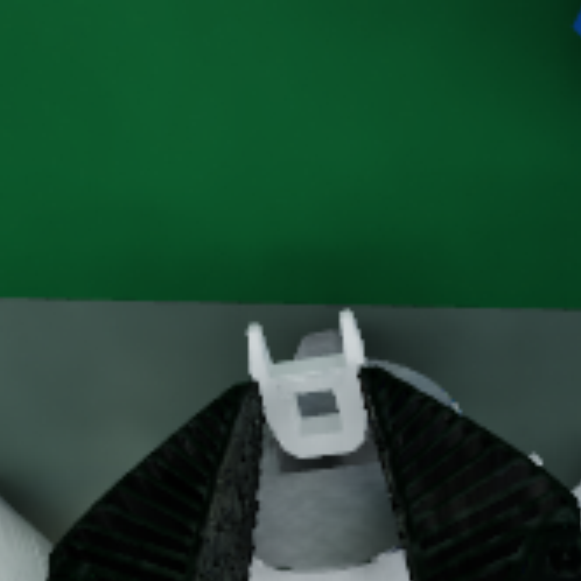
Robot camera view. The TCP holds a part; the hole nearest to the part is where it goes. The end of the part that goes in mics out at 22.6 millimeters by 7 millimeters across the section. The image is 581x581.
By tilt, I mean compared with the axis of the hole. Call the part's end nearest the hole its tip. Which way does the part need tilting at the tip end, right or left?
Right
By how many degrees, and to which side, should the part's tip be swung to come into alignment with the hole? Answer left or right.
2 degrees, right
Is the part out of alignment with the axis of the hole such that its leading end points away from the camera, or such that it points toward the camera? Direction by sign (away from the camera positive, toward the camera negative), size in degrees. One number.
-9
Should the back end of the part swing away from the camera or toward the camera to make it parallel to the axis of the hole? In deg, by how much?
toward, 9°
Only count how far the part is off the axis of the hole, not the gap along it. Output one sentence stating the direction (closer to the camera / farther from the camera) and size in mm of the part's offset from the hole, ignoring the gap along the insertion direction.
The part is 1.6 mm closer to the camera.
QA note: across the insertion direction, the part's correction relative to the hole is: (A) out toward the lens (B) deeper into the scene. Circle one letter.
B
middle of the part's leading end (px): x=326, y=446
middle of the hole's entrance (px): x=327, y=449
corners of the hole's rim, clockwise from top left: x=268, y=438, x=387, y=422, x=390, y=461, x=265, y=476
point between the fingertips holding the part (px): x=312, y=386
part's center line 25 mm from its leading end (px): x=303, y=345
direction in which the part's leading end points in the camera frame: [0.21, 0.91, 0.36]
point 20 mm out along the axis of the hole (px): x=307, y=379
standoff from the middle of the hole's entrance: 2.3 mm
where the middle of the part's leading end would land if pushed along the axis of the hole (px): x=328, y=454
